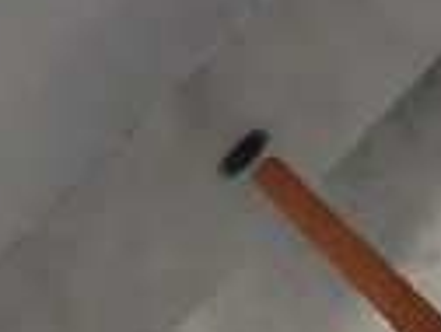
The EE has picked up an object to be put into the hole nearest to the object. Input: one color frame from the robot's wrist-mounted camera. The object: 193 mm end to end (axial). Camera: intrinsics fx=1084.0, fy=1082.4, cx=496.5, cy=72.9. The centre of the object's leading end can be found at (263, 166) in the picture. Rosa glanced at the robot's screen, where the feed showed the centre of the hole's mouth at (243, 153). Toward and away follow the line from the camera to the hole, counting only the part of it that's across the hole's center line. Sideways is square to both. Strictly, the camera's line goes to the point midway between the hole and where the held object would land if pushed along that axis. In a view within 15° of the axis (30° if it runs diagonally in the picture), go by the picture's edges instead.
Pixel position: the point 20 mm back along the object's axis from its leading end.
(363, 267)

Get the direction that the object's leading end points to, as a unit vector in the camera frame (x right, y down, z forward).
[-0.72, -0.63, 0.29]

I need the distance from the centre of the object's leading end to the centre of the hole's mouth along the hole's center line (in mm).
4.4 mm

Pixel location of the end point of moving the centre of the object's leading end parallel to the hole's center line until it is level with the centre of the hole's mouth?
(241, 145)

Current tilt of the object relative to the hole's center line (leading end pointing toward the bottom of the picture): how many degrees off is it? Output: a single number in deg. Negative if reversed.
-0.5

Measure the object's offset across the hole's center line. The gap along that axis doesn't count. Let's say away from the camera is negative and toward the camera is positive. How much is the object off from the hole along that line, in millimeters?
+2.6 mm

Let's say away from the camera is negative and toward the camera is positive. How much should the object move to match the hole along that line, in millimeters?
-2.6 mm
